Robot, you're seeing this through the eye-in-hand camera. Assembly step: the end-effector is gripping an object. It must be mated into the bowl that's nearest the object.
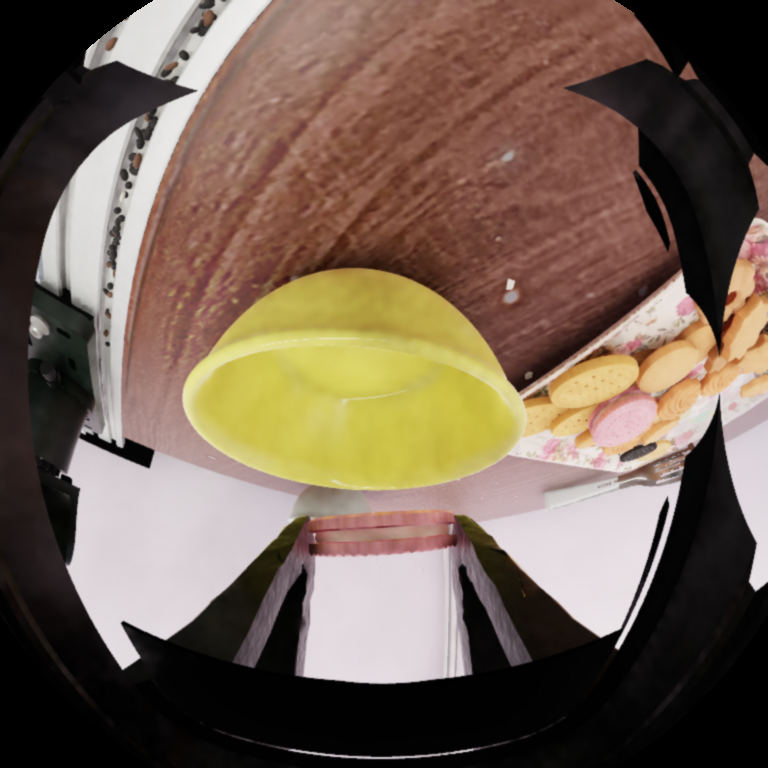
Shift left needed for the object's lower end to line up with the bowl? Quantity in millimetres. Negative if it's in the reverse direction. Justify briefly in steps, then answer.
Leading end at (381, 519), bowl at (351, 451)
Gap along the axis ≈ 22.7 mm
Pushed straight in, it lands at (382, 455)
Its miss has a component of 31.3 px right
Scale that way ≈ 2.88 px/mm
Offset = 31.3 / 2.88 = 10.9 mm
So: 10.9
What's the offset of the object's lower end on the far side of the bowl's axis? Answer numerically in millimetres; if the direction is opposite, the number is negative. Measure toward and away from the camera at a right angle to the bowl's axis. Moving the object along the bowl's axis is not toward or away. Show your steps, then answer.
Leading end at (381, 519), bowl at (351, 451)
Gap along the axis ≈ 22.7 mm
Pushed straight in, it lands at (382, 455)
Its miss has a component of 2.4 px farther from the camera
Scale that way ≈ 0.97 px/mm
Offset = 2.4 / 0.97 = 2.5 mm
So: 2.5
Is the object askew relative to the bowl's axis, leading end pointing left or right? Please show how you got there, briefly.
Leading end at (381, 519)
10 mm back along its center line: (383, 549)
If it were straight, that would be at (380, 549)
The difference has a component of 2.8 px right
At about 3.12 px/mm, that's 2.8 / 3.12 = 0.9 mm
Its back end leans asin(0.9 / 10) = 5° that way, so its leading end points left
So: Left
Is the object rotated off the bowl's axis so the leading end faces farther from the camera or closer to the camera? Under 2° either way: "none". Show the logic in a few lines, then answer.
If it were straight, the object would be seen about 82° from end-on
It's seen about 85° from end-on
Its back end leans 85 - 82 = 3° farther from the camera, so its leading end points closer to the camera
So: Closer
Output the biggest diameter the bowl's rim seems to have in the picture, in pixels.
328
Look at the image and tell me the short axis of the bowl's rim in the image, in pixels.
139
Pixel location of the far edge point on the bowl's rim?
(354, 488)
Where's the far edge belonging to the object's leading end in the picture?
(377, 524)
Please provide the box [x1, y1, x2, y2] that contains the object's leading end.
[308, 509, 453, 525]
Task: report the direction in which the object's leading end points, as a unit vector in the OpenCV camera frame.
[-0.07, -0.86, 0.50]
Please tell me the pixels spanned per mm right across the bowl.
2.9
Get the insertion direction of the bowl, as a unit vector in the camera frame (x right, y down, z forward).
[0.02, -0.84, 0.55]
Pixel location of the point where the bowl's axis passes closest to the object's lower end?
(347, 516)
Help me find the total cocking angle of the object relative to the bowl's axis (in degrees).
6
